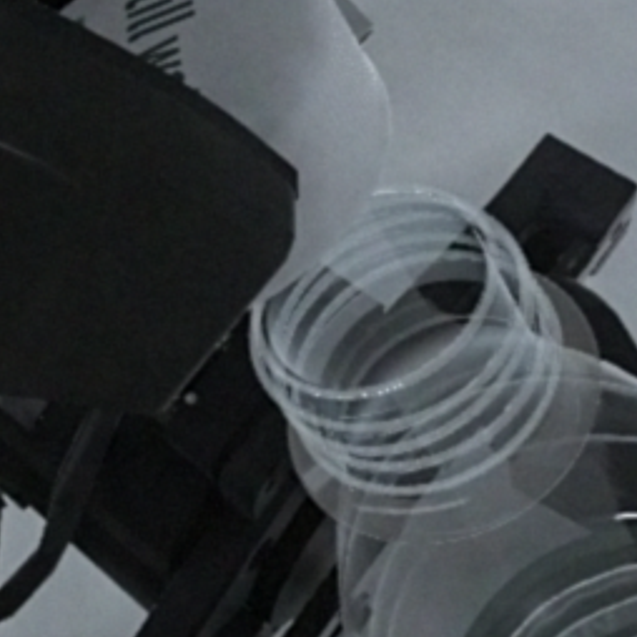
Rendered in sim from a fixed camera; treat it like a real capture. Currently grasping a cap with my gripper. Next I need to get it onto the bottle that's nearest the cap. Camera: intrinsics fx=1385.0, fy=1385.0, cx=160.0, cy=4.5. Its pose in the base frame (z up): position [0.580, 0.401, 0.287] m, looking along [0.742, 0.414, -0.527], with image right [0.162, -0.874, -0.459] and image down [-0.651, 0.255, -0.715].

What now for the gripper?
Shift the cap 6.6 mm to the right and 5.0 mm away from the viewer. Then slide it straight on.

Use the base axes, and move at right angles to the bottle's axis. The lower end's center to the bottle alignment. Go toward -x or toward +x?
+x

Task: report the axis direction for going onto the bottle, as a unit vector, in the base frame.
[0.00, 0.00, -1.00]

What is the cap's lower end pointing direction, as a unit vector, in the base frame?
[0.00, -0.01, -1.00]

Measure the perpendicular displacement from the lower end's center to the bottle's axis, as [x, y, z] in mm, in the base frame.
[7.6, -3.2, 0.0]

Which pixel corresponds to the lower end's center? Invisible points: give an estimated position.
[209, 173]

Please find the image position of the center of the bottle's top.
[370, 282]

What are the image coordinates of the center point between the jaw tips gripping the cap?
[225, 101]

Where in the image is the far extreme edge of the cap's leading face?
[154, 80]

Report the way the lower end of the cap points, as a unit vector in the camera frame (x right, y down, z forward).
[0.47, 0.72, 0.52]

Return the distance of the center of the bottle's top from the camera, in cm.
13.3 cm

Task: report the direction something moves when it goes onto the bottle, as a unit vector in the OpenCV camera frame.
[0.46, 0.72, 0.53]

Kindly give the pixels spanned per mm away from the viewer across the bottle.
7.9

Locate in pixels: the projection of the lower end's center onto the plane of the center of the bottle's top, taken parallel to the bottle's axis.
[332, 355]

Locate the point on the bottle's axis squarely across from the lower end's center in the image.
[256, 98]
